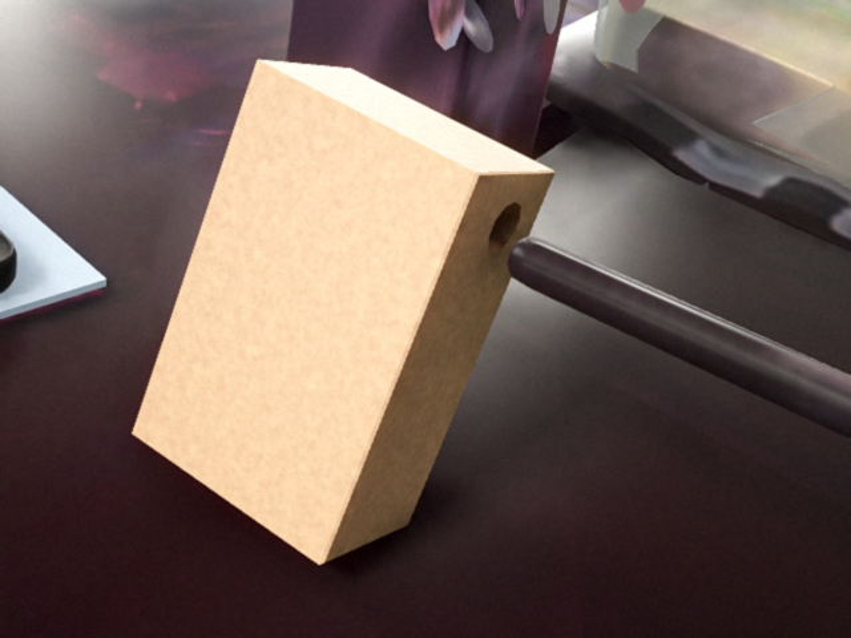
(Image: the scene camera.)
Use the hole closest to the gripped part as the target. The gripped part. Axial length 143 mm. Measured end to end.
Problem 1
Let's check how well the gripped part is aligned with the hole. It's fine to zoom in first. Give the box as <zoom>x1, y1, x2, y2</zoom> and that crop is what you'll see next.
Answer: <zoom>430, 120, 720, 410</zoom>
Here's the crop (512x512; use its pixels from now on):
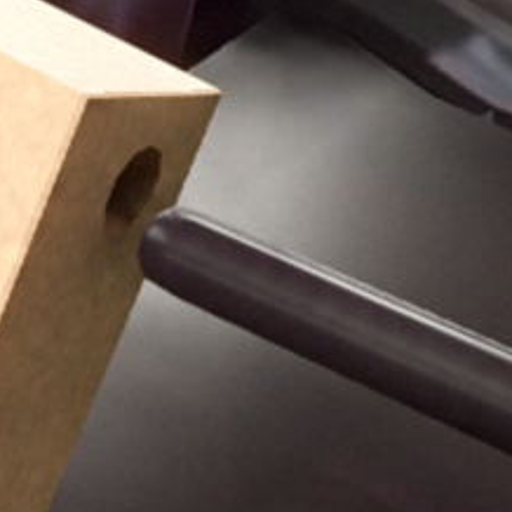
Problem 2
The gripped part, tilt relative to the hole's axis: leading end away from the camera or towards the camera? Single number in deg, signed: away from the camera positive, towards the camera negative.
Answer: 10
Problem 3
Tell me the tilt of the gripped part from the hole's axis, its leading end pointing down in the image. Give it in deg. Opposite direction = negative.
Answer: 3
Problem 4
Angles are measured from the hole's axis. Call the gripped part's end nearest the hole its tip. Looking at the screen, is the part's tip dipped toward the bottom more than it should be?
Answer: Yes
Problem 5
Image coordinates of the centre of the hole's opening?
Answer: (132, 190)
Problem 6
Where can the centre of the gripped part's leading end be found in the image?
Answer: (159, 241)
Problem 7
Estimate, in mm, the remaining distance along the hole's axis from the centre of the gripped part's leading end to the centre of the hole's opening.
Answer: 5 mm
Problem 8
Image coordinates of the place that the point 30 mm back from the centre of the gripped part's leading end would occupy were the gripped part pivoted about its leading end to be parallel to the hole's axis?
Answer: (419, 382)
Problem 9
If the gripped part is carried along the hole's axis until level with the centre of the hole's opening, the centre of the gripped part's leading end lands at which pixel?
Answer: (115, 217)
